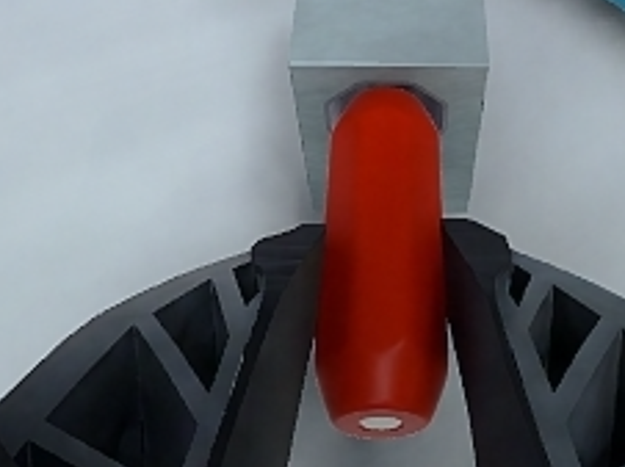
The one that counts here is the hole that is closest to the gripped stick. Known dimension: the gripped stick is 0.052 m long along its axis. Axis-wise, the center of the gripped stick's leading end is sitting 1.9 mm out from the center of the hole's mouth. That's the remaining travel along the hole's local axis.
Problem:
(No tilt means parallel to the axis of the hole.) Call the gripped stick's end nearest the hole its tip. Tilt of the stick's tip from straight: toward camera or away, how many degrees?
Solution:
Away, 3°

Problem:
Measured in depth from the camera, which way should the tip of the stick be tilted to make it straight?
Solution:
Toward the camera

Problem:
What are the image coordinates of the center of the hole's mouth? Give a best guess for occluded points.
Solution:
(386, 118)

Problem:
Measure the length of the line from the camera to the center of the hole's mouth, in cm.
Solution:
14.6 cm

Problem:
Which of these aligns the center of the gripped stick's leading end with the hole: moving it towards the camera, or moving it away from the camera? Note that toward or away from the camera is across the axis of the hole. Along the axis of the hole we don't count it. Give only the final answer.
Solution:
Away

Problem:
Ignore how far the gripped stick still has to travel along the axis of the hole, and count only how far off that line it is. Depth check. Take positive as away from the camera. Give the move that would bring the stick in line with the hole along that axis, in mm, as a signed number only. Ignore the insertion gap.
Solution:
+6

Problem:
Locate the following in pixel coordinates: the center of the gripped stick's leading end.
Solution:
(385, 109)

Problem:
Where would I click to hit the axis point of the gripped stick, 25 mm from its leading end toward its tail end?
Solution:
(383, 238)

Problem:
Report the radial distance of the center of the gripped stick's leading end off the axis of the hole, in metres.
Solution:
0.006
